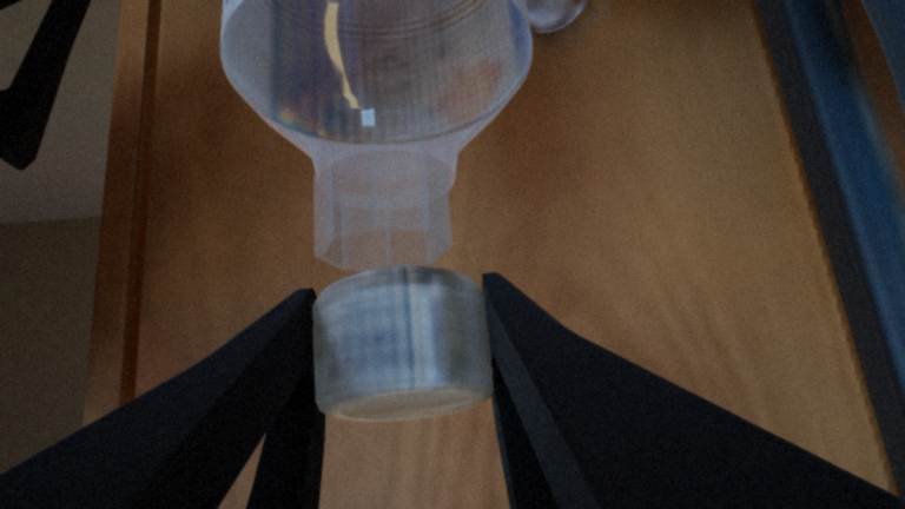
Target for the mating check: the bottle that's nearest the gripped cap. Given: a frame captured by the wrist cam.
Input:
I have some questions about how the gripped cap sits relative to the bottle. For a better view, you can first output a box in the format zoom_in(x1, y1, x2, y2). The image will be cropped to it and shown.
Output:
zoom_in(230, 190, 520, 480)
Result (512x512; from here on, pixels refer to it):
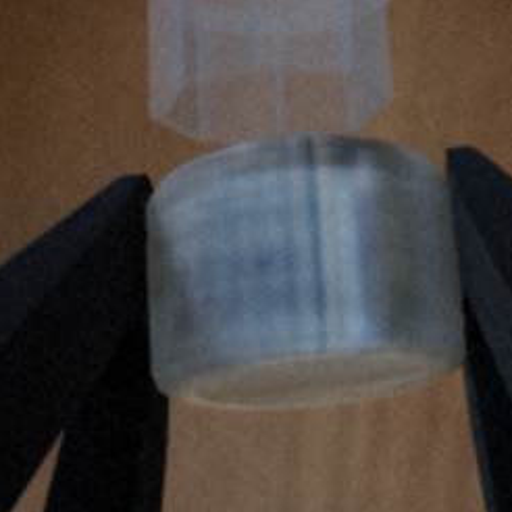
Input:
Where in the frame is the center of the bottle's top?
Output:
[271, 109]
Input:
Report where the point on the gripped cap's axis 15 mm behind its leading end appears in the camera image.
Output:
[309, 336]
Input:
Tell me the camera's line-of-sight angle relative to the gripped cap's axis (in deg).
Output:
70°
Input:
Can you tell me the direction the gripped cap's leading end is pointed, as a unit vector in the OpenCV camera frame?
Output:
[-0.09, -0.92, 0.39]
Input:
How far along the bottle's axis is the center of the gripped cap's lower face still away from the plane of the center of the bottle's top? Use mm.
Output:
7.8 mm
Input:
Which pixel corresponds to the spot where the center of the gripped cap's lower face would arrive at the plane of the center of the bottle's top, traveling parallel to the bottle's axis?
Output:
[295, 108]
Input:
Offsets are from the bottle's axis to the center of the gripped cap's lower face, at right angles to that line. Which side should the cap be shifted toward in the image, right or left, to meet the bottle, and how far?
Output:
Left, 2.4 mm
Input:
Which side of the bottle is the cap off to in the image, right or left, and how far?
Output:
Right, 2.4 mm
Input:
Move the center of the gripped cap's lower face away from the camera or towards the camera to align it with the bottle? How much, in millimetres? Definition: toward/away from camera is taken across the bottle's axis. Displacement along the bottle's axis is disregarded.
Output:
towards, 0.1 mm
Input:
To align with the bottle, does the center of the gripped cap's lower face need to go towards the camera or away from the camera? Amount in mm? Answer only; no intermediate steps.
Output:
towards, 0.1 mm
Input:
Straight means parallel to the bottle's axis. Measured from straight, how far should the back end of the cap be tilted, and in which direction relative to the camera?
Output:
4°, away from the camera
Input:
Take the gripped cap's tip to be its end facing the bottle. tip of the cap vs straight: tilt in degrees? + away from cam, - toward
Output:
+4°
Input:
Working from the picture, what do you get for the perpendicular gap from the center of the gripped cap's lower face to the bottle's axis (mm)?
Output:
2.4 mm
